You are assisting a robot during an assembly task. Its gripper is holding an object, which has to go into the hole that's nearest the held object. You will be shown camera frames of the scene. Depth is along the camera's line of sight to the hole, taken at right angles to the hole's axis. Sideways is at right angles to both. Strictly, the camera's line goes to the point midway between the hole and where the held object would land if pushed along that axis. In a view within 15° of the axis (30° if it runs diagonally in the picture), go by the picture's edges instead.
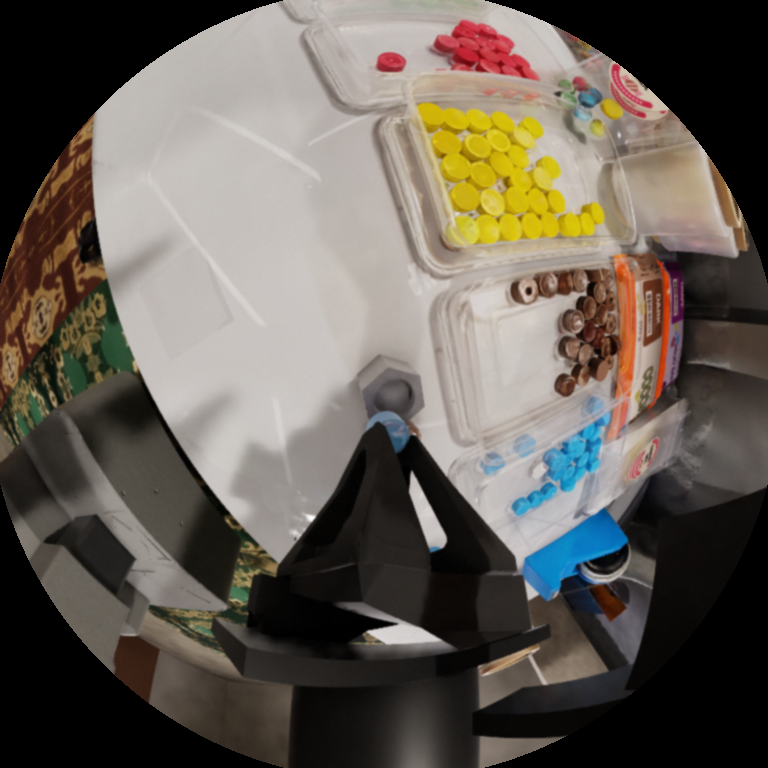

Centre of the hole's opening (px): (394, 399)
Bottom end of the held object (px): (384, 428)
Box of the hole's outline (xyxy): [372, 378, 415, 418]
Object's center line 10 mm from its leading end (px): (389, 436)
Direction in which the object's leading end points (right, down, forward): [-0.25, -0.28, 0.93]
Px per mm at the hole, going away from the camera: 1.7
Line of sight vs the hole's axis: 25°
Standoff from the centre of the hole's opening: 10 mm
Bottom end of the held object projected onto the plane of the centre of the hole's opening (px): (381, 419)
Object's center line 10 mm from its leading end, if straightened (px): (388, 437)
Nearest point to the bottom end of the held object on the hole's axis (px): (398, 406)
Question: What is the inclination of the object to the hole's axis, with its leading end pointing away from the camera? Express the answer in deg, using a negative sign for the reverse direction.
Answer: 0
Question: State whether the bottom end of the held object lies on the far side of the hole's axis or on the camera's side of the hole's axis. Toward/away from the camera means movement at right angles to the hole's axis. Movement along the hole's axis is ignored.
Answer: Far side
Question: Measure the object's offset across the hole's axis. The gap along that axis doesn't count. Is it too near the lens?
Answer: No
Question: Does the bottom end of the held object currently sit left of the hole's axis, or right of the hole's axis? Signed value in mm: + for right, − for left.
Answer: -11
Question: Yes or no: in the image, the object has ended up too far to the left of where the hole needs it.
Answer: Yes
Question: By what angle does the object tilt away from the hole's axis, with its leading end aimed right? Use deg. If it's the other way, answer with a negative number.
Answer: -5
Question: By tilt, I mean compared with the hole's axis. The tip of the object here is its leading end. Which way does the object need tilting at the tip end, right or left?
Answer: Right
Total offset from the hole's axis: 13 mm
